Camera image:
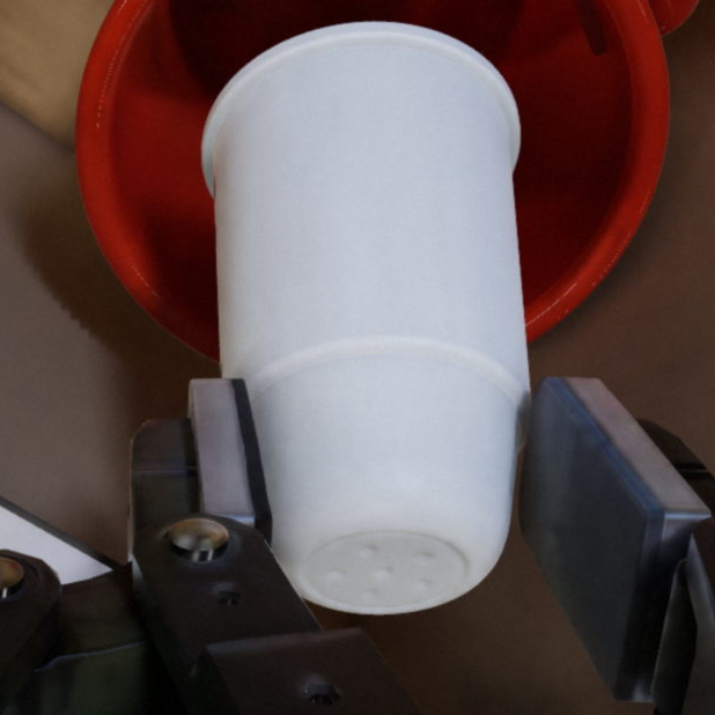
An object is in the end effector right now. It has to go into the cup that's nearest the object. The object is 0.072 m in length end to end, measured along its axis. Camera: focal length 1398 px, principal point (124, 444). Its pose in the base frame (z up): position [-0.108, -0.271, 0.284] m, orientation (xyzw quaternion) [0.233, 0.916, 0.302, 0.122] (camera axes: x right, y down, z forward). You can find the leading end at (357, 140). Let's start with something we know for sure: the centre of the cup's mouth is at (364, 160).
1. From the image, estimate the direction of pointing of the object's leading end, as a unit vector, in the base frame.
[-0.14, -0.28, -0.95]

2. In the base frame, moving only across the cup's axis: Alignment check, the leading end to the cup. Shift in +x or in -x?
+x

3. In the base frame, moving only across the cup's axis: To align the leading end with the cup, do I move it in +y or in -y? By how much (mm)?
+y, 7.4 mm

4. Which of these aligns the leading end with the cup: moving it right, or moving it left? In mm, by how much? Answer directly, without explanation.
Right, 0.7 mm

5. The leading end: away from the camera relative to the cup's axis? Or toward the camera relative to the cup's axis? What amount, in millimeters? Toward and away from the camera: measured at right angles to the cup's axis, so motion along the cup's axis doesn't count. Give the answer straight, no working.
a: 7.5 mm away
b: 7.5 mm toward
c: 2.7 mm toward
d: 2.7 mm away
b

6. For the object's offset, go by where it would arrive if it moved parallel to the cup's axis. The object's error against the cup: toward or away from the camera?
Toward

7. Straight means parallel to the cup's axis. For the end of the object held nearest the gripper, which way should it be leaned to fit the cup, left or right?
right

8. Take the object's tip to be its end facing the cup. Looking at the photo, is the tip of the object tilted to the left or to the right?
To the right.

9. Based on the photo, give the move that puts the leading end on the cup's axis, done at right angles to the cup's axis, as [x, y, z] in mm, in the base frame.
[1.7, 7.4, 0.0]

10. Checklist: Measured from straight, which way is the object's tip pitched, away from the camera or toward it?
The tip is pitched 18° toward the camera.
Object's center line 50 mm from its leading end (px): (373, 420)
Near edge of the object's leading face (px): (341, 16)
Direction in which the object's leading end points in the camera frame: [0.05, -0.83, 0.56]
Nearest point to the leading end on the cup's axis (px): (367, 186)
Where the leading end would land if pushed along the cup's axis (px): (355, 116)
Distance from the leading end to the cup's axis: 7.6 mm
